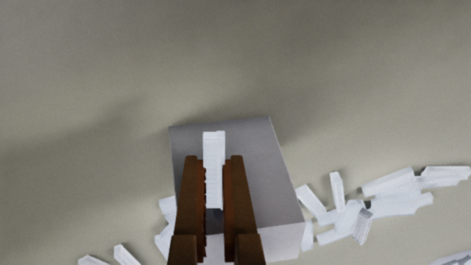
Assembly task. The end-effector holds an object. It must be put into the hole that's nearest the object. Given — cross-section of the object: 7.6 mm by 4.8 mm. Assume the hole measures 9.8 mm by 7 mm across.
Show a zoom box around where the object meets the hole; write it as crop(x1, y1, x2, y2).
crop(170, 140, 290, 260)
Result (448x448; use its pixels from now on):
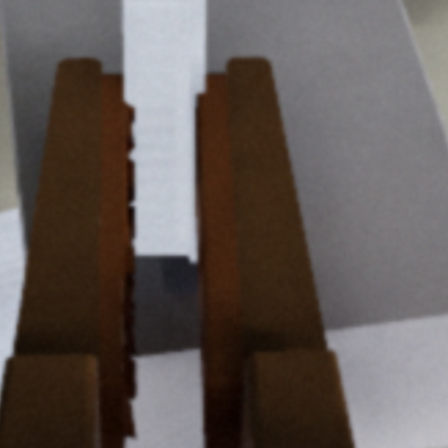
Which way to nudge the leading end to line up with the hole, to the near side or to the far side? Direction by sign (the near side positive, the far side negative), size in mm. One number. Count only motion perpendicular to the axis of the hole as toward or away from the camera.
0.2
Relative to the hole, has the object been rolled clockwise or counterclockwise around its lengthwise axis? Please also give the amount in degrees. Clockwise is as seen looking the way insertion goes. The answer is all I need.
9 degrees clockwise
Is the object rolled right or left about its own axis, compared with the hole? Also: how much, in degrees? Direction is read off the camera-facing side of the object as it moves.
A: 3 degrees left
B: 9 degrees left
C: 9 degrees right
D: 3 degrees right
B
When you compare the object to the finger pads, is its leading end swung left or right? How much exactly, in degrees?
0 degrees
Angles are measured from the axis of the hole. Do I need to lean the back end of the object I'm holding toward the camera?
Yes.
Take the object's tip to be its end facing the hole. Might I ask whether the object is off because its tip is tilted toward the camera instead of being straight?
Yes
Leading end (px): (165, 248)
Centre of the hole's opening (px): (209, 262)
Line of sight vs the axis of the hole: 36 degrees
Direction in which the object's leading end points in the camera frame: [-0.02, 0.88, 0.47]
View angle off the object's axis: 53 degrees
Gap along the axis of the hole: 2.0 mm
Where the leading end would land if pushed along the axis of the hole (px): (165, 260)
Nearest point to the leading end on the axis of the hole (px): (209, 250)
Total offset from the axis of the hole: 4.5 mm
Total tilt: 17 degrees
